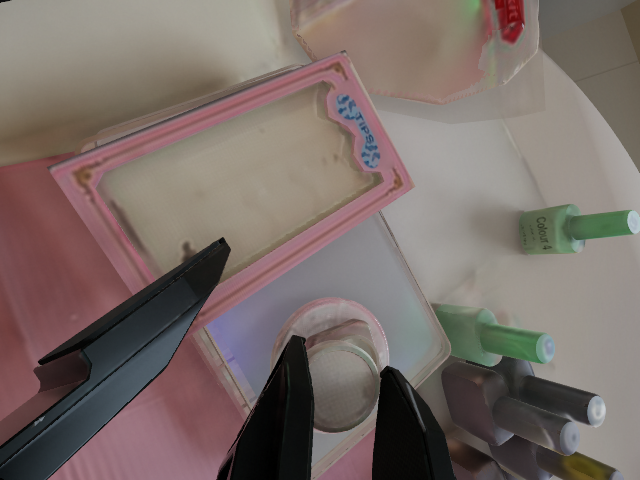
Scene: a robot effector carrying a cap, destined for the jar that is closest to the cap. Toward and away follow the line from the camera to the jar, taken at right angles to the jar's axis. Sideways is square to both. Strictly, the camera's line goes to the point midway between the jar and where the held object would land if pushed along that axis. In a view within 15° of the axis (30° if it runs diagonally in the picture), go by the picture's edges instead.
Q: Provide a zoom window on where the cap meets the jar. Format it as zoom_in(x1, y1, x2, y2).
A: zoom_in(180, 200, 460, 480)
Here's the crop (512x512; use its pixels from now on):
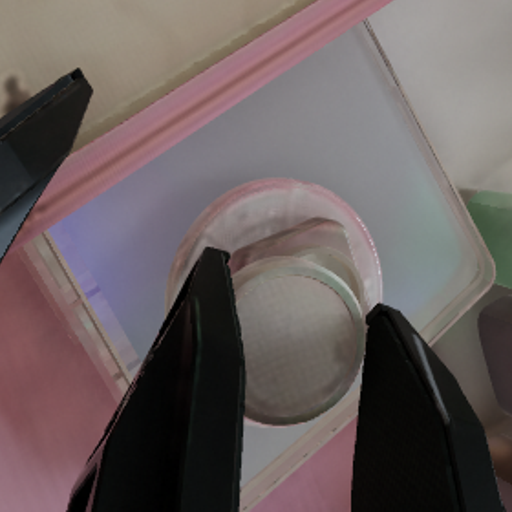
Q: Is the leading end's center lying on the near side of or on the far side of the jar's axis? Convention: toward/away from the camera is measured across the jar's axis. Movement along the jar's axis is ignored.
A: Near side
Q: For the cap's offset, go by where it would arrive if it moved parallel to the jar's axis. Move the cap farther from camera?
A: Yes
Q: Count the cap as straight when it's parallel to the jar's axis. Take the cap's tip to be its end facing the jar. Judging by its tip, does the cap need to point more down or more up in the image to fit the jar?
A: down
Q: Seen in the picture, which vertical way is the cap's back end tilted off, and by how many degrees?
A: Down, 5°
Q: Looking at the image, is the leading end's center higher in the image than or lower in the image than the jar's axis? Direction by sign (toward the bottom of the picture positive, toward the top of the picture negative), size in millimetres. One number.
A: 9
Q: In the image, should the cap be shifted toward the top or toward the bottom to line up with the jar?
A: Toward the top
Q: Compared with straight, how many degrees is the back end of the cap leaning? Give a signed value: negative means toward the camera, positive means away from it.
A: -7°
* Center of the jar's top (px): x=316, y=301
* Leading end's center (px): x=279, y=334
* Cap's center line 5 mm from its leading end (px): x=287, y=342
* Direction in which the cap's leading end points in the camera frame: [-0.27, 0.08, 0.96]
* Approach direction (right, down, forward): [-0.40, 0.08, 0.91]
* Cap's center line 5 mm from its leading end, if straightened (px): x=291, y=342
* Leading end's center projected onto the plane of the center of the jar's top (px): x=244, y=312
